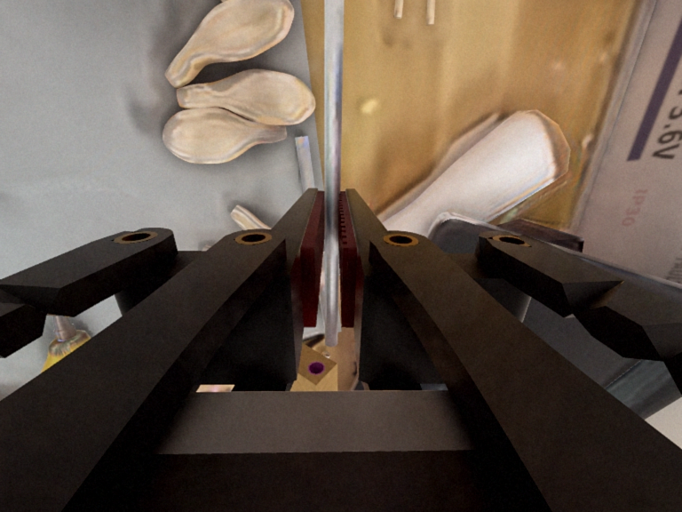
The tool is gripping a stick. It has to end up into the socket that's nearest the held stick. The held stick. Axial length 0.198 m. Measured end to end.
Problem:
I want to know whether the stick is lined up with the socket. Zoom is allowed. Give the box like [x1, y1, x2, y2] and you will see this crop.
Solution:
[270, 280, 380, 390]
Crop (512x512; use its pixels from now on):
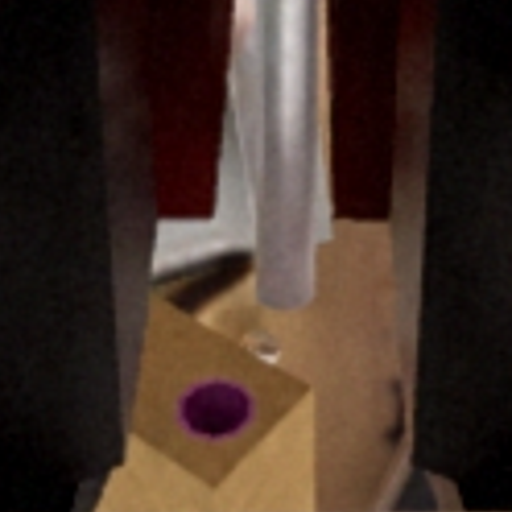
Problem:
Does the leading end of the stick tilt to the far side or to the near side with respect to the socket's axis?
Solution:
Near side
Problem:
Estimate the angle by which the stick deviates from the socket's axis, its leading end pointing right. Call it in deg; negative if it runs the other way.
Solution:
-1.0
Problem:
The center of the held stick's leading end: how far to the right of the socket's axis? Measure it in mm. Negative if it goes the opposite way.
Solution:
+8.3
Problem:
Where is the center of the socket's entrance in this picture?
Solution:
[215, 408]
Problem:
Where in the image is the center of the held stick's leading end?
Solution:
[284, 292]
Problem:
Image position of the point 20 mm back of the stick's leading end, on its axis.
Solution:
[286, 137]
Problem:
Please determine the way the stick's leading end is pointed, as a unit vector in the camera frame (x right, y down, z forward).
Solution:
[-0.02, 0.94, 0.33]
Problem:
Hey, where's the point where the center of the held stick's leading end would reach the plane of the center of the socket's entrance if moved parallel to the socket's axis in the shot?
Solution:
[285, 407]
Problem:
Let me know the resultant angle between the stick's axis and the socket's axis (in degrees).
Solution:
5.0 degrees
